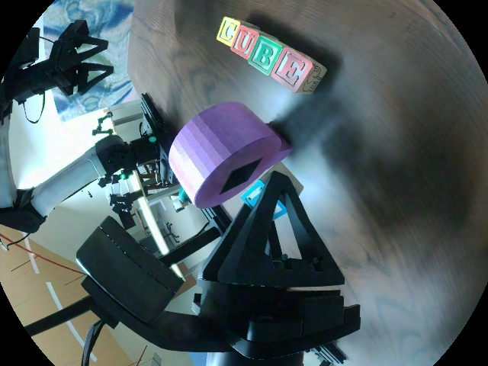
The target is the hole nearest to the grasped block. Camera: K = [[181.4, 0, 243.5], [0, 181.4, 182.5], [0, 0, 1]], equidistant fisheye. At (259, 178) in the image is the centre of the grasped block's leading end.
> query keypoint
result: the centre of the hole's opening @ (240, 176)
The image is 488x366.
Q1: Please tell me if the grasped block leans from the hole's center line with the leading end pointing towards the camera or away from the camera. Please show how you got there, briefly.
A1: If it were straight, the grasped block would be seen about 77° from end-on
It's seen about 90° from end-on
Its rear end leans 90 - 77 = 13° away from the camera, so its leading end points towards the camera
Final answer: Towards
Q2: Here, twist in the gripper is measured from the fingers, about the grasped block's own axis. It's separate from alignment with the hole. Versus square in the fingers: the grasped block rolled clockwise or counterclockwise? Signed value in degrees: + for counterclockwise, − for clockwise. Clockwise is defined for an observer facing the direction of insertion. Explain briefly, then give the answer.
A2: Across its leading end, its midline runs from (248, 188) to (269, 169)
Square in the fingers, that would run from (248, 189) to (269, 169)
So it's rolled about 1° clockwise
Final answer: -1
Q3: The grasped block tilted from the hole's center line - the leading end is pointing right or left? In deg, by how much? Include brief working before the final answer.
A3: Leading end at (259, 178)
20 mm back along its center line: (277, 197)
If it were straight, that would be at (276, 198)
The difference has a component of 1.7 px right
At about 1.32 px/mm, that's 1.7 / 1.32 = 1.3 mm
Its rear end leans asin(1.3 / 20) = 4° that way, so its leading end points left
Final answer: 4 degrees left
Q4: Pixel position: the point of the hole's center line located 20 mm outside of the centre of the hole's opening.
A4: (256, 195)
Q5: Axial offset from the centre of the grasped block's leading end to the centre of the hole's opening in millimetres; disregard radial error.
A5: 12.5 mm
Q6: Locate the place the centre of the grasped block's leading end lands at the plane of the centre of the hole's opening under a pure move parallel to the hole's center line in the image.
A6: (249, 166)
